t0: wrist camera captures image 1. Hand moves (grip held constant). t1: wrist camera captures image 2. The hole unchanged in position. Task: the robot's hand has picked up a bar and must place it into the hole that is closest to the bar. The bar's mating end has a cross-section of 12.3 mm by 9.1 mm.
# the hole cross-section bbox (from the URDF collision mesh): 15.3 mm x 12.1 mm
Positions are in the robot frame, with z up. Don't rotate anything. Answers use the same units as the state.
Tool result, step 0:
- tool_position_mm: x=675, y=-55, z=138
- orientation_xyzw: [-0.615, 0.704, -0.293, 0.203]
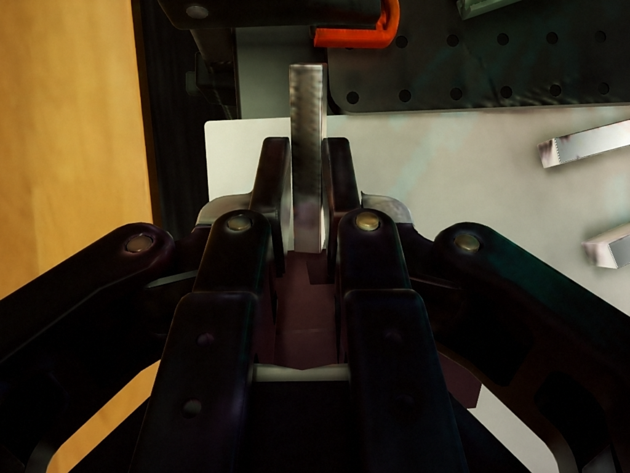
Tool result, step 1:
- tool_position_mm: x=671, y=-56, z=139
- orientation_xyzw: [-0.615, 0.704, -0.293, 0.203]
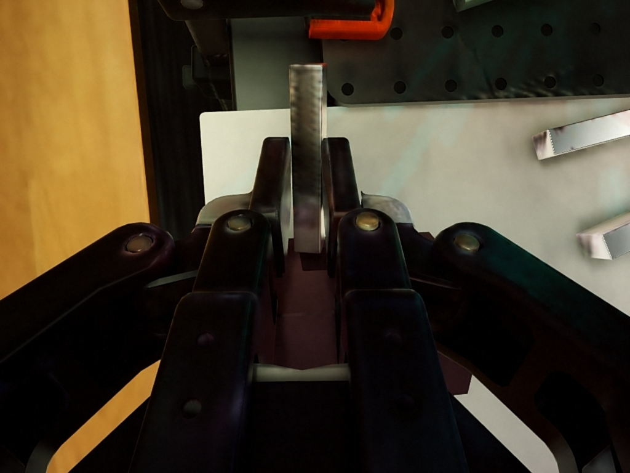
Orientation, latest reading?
[-0.615, 0.704, -0.293, 0.203]
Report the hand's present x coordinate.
671
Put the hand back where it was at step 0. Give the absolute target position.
x=675, y=-55, z=138
